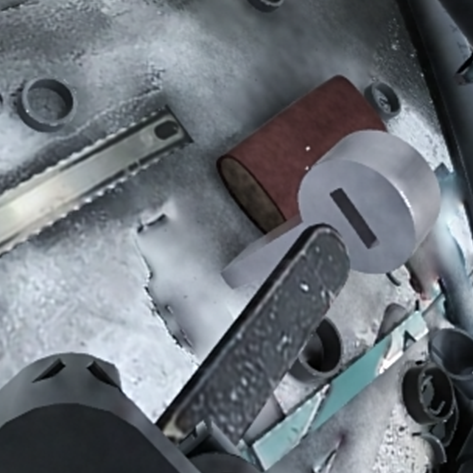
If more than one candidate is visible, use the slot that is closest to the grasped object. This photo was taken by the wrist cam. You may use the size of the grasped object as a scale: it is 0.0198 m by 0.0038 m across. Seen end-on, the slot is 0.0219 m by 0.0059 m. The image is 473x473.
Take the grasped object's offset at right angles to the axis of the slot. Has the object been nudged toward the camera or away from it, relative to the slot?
Toward it
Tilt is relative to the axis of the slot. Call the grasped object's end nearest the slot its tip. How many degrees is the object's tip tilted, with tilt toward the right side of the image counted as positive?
-5.0°
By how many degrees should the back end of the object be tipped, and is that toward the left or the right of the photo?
5.0°, toward the left.
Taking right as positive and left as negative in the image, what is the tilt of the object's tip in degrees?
-5.0°
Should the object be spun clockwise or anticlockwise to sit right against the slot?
anticlockwise
